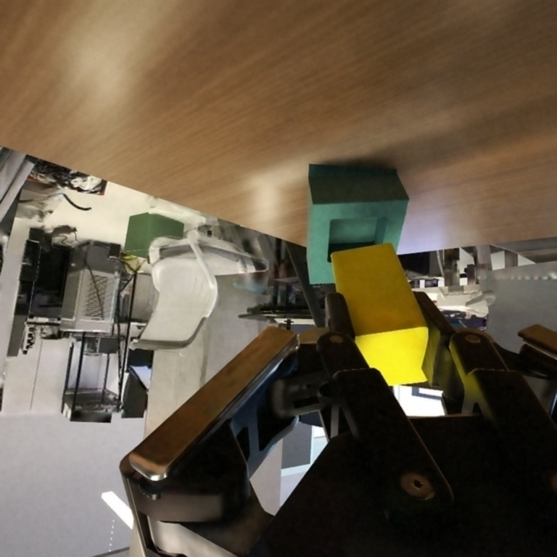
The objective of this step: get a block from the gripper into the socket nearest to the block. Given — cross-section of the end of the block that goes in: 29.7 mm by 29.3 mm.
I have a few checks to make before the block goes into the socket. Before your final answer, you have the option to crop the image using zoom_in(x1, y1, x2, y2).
zoom_in(180, 130, 460, 410)
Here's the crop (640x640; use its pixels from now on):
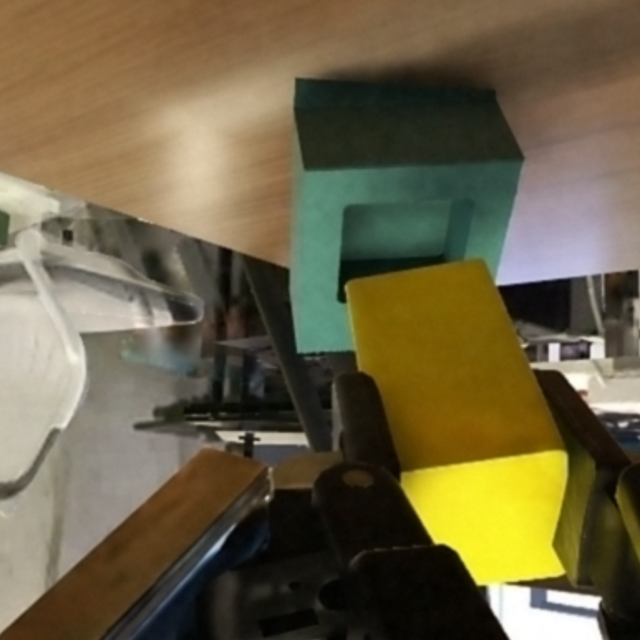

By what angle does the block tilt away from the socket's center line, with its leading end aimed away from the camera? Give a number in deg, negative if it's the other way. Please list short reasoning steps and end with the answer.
If it were straight, the block would be seen about 45° from end-on
It's seen about 36° from end-on
Its rear end leans 45 - 36 = 9° toward the camera, so its leading end points away from the camera
=> 9

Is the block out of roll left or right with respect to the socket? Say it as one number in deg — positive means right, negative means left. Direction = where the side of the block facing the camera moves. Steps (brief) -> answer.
Across its leading end, its midline runs from [353, 336] to [488, 314]
Matched to the socket, that would run from [352, 326] to [488, 324]
So it's rolled about 10° left
=> -10

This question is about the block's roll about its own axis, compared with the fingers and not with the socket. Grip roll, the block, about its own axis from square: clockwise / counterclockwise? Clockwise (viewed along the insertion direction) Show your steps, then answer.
Across its leading end, its midline runs from [353, 336] to [488, 314]
Square in the fingers, that would run from [352, 326] to [488, 324]
So it's rolled about 11° counterclockwise
=> Counterclockwise

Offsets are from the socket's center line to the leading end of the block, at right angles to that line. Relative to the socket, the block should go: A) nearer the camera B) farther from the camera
B

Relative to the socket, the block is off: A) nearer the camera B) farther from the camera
A

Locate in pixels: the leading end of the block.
[420, 325]

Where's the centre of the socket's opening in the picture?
[402, 253]

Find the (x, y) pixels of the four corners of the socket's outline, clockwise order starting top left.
[343, 204], [475, 198], [456, 298], [336, 303]

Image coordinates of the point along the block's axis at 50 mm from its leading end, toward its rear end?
[466, 489]

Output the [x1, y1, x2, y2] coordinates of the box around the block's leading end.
[343, 255, 491, 388]

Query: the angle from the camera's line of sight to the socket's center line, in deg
41°

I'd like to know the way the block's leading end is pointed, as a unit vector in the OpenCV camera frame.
[0.02, -0.57, 0.82]

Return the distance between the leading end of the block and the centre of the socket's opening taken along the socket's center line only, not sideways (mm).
30.2 mm

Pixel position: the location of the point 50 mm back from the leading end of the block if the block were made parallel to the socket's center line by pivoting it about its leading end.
[473, 519]

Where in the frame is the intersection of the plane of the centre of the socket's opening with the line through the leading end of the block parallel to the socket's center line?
[396, 239]
